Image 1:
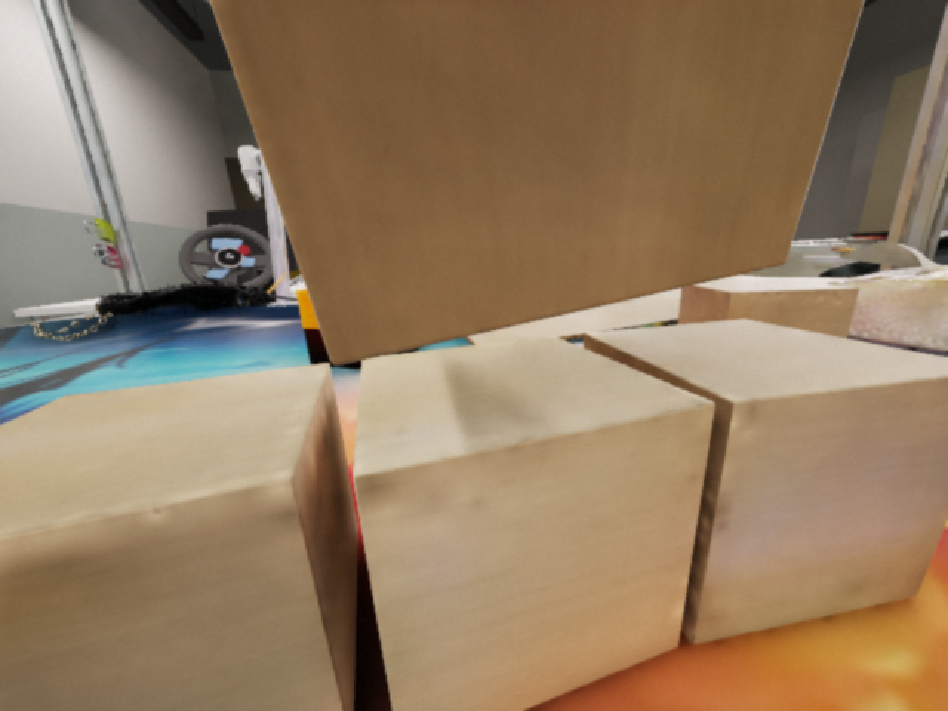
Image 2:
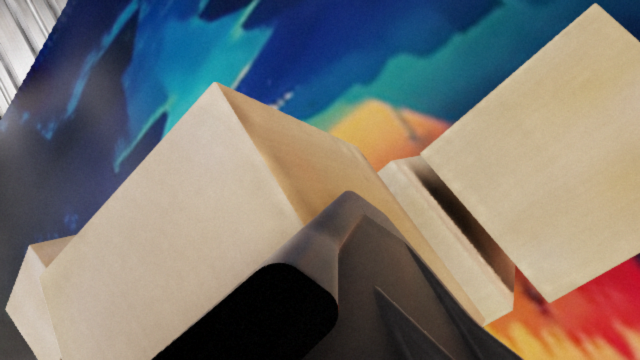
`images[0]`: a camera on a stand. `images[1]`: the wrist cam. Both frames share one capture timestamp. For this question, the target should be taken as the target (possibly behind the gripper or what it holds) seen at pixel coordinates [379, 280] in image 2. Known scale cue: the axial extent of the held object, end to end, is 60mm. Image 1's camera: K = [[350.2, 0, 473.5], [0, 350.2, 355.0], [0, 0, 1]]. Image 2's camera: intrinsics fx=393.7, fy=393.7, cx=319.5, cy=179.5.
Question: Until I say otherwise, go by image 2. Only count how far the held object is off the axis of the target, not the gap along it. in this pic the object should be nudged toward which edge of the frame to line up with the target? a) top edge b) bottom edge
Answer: b

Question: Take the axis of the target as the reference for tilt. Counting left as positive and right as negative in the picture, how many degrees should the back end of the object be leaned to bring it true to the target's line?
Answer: -2°

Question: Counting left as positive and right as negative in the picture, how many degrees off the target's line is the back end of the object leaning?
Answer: 2°

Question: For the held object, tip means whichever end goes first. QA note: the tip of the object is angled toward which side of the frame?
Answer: Right

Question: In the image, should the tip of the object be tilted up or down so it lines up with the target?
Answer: up

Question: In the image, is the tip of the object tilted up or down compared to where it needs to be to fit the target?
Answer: down

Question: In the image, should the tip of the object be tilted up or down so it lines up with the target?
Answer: up

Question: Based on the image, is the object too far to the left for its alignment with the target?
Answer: Yes

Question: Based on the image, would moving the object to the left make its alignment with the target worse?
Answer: Yes

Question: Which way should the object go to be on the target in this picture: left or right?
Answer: right
